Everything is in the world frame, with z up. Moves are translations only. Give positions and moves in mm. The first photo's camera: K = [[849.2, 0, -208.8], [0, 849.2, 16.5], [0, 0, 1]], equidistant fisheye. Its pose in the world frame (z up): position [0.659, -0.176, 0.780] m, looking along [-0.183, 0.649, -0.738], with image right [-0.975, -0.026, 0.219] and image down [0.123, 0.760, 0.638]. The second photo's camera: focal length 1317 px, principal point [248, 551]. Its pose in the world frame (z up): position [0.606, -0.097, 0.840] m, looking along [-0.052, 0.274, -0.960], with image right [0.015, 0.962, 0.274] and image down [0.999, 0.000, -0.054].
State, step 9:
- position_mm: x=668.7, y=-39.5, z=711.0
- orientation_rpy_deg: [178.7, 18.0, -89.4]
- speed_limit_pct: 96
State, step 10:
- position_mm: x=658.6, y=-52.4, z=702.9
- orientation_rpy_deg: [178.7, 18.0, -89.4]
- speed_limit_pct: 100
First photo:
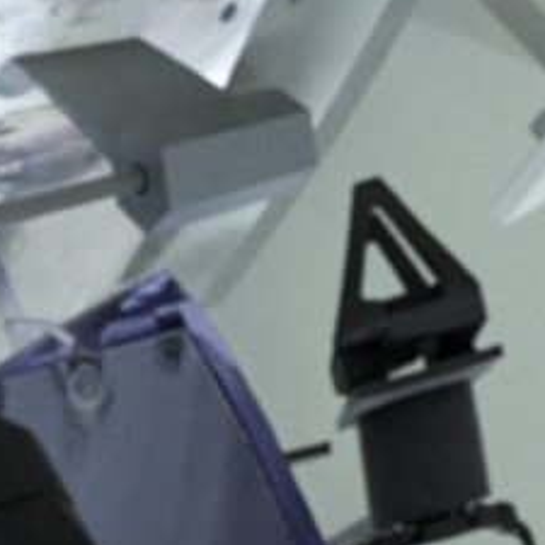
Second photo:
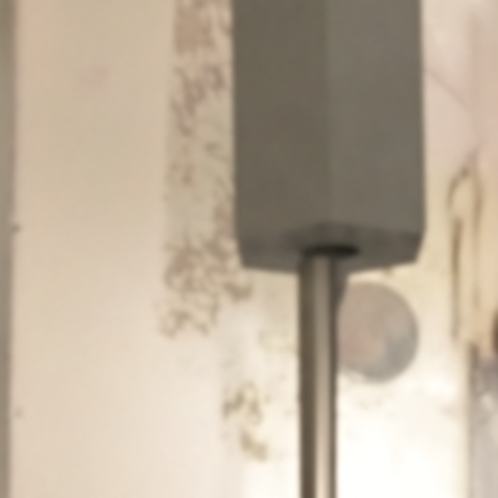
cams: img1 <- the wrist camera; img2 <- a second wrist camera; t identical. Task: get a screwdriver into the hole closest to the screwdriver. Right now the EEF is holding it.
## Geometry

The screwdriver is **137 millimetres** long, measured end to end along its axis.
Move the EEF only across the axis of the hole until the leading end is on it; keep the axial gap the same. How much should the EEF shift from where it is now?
x=0.0, y=2.0, z=-1.2
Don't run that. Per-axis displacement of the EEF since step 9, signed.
x=-10.1, y=-12.9, z=-8.1
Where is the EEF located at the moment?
x=658.6, y=-52.4, z=702.9
